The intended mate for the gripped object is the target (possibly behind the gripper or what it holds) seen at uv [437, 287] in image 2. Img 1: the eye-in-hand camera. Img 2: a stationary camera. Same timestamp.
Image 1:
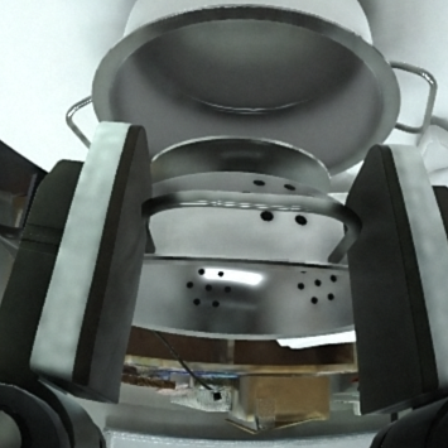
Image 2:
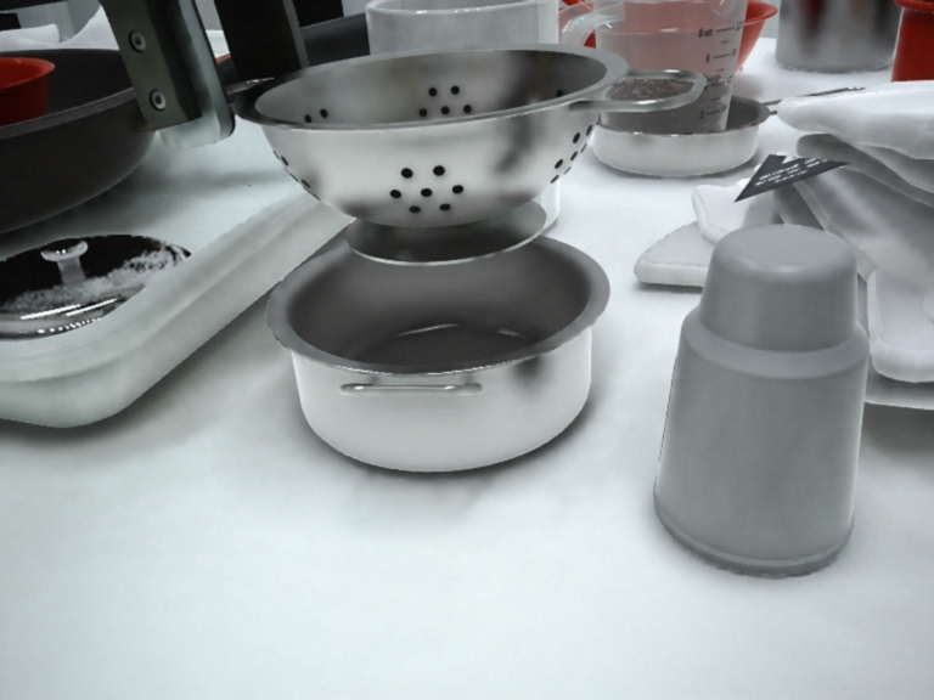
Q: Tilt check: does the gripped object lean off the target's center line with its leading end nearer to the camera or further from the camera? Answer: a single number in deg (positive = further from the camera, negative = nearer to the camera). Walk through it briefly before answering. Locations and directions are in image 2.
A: If it were straight, the gripped object would be seen about 70° from end-on
It's seen about 70° from end-on
Its tail end leans 70 - 70 = 0°
So: 0
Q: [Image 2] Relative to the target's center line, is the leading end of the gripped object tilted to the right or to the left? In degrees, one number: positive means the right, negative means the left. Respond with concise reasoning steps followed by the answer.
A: Leading end at (446,225)
30 mm back along its center line: (434,117)
If it were straight, that would be at (437,117)
The difference has a component of 2.7 px to the left
At about 3.81 px/mm, that's 2.7 / 3.81 = 0.7 mm
Its tail end leans asin(0.7 / 30) = 1° that way, so its leading end points to the right
So: 1
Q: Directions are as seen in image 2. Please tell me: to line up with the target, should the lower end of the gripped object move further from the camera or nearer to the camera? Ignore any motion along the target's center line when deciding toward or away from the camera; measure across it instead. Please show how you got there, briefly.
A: Image 2: leading end at (446,225), target at (437,287)
Image 1: leading end at (237,186), target at (244,124)
Let g be the gap along the axis, d the offset away from image 2's camera, and s the offset to the right in image 2
s ≈ 3.8 mm
In image 2 it looks 17.0 mm out along the axis: 0.91 g + 0.41 d = 17.0
In image 1 it looks -1.4 mm across the axis (right is positive): 0.93 d + 0.37 s = -1.4
Solving: g = 20.0 mm, d = -3.0 mm
So: further
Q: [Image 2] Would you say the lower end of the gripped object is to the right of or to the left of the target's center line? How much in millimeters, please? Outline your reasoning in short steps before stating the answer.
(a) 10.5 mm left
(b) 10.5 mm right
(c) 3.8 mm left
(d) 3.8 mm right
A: Leading end at (446,225), target at (437,287)
Gap along the axis ≈ 20.0 mm
Pushed straight in, it lands at (451,290)
Its miss has a component of 12.8 px to the right
Scale that way ≈ 3.41 px/mm
Offset = 12.8 / 3.41 = 3.8 mm
So: d
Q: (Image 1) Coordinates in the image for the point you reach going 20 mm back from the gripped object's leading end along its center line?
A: (234,247)
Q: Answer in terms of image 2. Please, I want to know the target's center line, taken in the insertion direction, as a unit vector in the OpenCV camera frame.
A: [0.06, 0.87, 0.48]
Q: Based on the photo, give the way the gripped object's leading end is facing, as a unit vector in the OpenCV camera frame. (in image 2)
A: [0.08, 0.88, 0.48]
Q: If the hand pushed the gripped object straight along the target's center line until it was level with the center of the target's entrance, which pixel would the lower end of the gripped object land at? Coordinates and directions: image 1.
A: (240,131)
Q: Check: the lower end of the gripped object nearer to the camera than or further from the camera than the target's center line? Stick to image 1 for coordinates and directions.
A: further
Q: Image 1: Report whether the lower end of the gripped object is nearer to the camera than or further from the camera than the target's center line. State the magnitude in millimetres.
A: 4.6 mm further
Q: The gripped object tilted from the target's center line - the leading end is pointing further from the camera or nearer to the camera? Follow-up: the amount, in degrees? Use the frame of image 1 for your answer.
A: 1 degree further
